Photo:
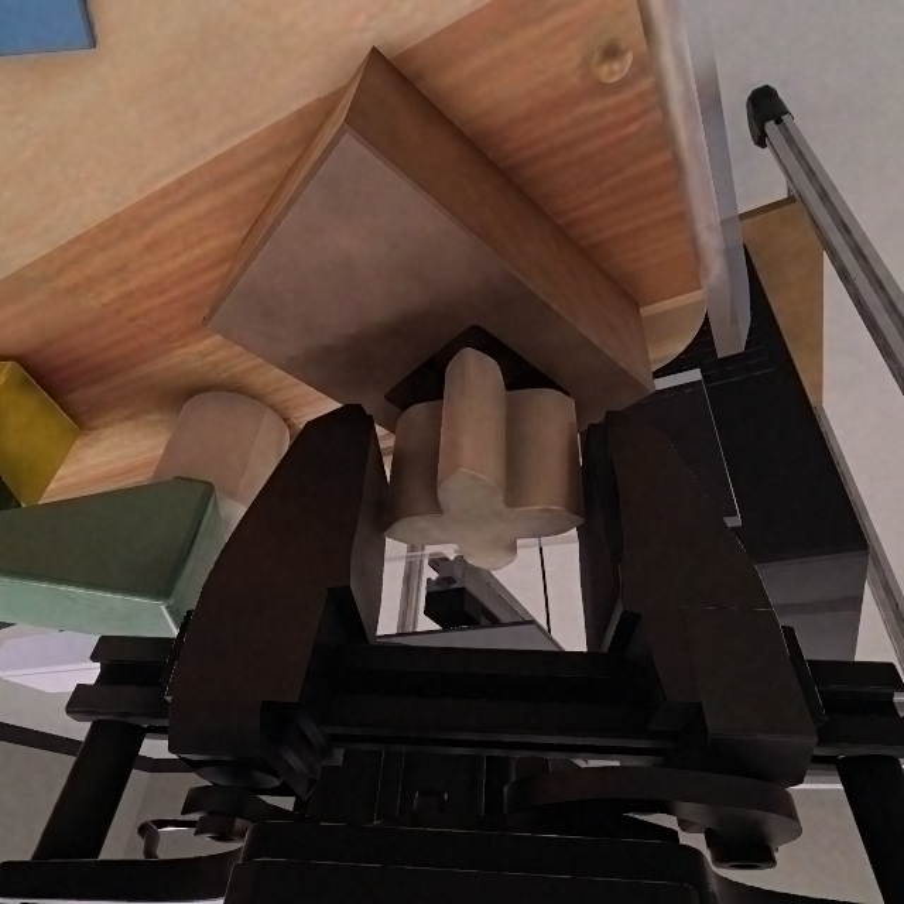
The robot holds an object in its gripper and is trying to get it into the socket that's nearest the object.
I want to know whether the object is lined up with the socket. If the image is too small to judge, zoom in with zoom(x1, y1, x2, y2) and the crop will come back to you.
zoom(260, 260, 630, 630)
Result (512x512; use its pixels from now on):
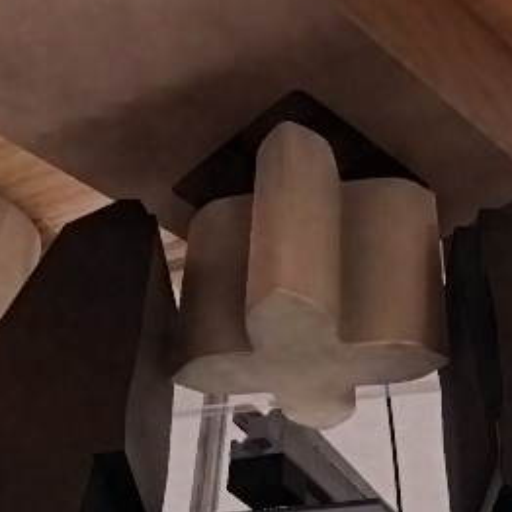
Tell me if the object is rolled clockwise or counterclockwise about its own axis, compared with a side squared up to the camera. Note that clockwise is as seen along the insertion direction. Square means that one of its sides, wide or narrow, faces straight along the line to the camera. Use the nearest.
clockwise
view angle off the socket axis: 47.6 degrees
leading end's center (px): (308, 209)
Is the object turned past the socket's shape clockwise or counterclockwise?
counterclockwise
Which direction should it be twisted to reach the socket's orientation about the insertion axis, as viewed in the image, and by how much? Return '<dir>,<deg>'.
clockwise,9.3
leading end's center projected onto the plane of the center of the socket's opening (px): (308, 197)
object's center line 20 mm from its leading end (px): (305, 338)
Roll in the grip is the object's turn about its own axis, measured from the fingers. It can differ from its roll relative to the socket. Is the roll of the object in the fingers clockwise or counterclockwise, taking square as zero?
clockwise
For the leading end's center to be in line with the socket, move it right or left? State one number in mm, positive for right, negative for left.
-1.5
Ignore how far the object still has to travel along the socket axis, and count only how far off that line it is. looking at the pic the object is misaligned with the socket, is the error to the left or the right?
to the right
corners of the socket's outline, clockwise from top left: (166, 190), (297, 84), (434, 188), (299, 269)
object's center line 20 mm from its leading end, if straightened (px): (302, 336)
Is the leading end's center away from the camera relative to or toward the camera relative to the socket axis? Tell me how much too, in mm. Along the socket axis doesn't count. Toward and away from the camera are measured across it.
away, 1.5 mm
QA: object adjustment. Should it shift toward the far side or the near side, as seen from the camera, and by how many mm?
Near side, 1.5 mm
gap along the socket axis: 2.2 mm
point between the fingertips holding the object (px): (307, 270)
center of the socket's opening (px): (298, 189)
